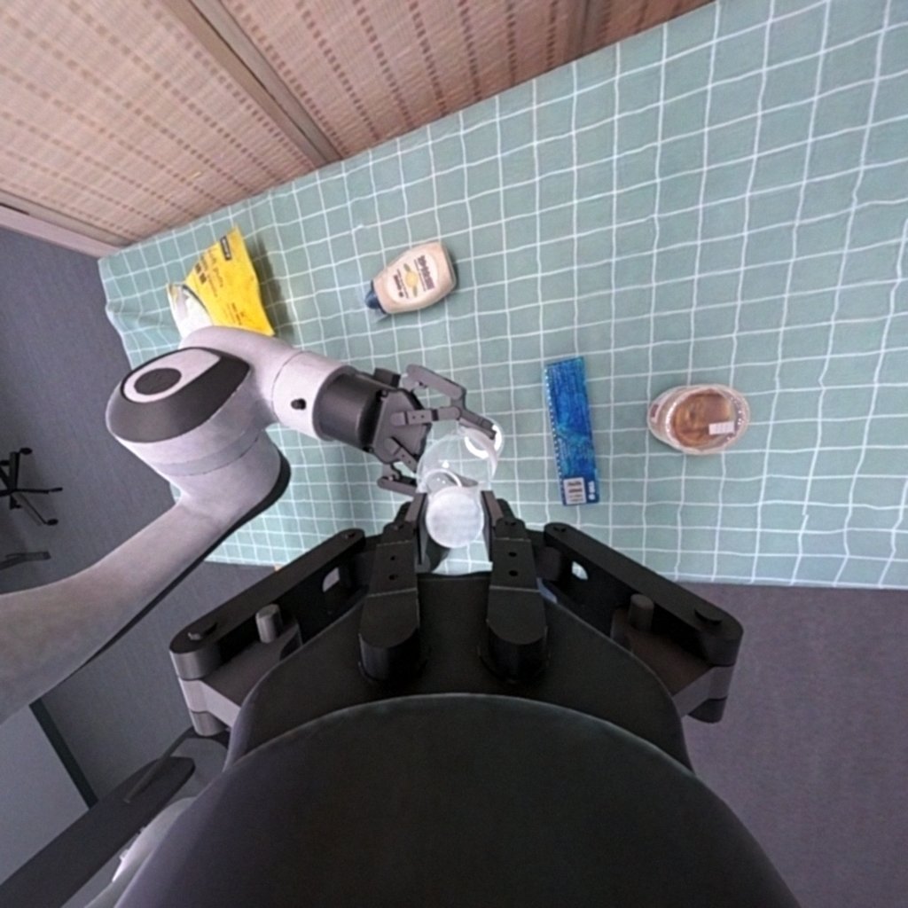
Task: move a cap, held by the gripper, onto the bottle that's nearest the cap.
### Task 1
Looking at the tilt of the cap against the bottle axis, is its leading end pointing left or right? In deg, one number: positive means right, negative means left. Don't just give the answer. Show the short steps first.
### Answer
Leading end at (454, 511)
10 mm back along its center line: (454, 518)
If it were straight, that would be at (449, 519)
The difference has a component of 4.8 px right
At about 1.85 px/mm, that's 4.8 / 1.85 = 2.6 mm
Its tail end leans asin(2.6 / 10) = 15° that way, so its leading end points left
=> -15
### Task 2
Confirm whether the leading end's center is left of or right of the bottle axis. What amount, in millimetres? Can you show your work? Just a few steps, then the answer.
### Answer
Leading end at (454, 511), bottle at (434, 497)
Gap along the axis ≈ 19.4 mm
Pushed straight on, it lands at (462, 498)
Its miss has a component of 27.8 px right
Scale that way ≈ 1.53 px/mm
Offset = 27.8 / 1.53 = 18.2 mm
=> Right, 18.2 mm
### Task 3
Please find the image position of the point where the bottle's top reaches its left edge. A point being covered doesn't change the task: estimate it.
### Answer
(415, 495)
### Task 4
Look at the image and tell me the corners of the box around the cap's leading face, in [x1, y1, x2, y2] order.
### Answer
[427, 485, 481, 537]
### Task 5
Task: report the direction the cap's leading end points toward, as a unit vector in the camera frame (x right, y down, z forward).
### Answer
[-0.01, -0.15, 0.99]
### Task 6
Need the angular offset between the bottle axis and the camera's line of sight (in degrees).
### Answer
29°
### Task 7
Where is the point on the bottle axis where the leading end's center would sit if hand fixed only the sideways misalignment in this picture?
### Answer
(423, 510)
